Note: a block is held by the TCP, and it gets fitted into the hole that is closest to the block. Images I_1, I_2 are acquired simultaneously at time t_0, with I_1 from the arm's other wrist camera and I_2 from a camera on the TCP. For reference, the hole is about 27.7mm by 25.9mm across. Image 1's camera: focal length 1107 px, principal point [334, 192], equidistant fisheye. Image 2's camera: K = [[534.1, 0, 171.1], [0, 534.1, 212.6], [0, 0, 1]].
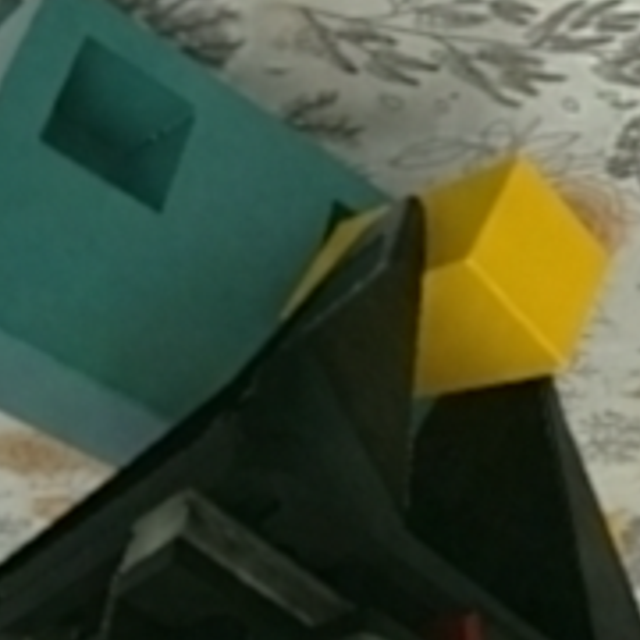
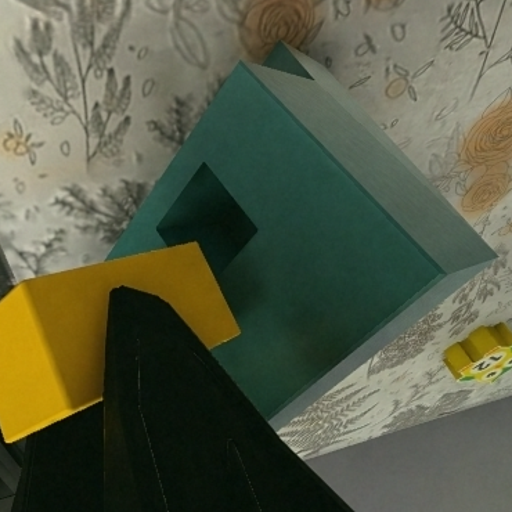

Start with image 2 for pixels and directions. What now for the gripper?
Swing the block's rear end 4 deg up in the image, pivoting on its leading end. Turn it 15 deg counterclockwise, as seen from its rear end. Shift the block 19 mm up in the image and 1 mm farther from the camera. Then push it straight in.
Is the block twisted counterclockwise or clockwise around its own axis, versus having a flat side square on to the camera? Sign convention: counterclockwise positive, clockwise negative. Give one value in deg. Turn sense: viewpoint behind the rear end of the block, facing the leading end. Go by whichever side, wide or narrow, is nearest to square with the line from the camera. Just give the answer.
+8
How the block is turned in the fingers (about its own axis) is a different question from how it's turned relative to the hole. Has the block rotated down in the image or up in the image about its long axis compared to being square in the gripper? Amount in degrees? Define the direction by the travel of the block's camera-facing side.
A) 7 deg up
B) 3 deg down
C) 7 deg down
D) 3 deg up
B
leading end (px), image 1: [355, 314]
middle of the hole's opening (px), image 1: [369, 279]
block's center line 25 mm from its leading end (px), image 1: [441, 290]
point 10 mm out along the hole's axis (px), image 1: [401, 267]
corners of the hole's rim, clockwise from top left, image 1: [334, 197], [425, 258], [404, 360], [306, 302]
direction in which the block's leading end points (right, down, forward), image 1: [-0.60, 0.25, 0.76]
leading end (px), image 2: [186, 305]
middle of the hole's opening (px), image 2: [202, 229]
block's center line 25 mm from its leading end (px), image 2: [112, 331]
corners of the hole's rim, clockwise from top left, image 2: [203, 160], [258, 230], [200, 296], [155, 228]
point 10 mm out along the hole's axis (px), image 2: [177, 231]
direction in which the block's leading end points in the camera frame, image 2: [0.67, -0.10, 0.73]
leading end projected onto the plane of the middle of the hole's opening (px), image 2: [215, 298]
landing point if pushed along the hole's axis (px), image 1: [316, 327]
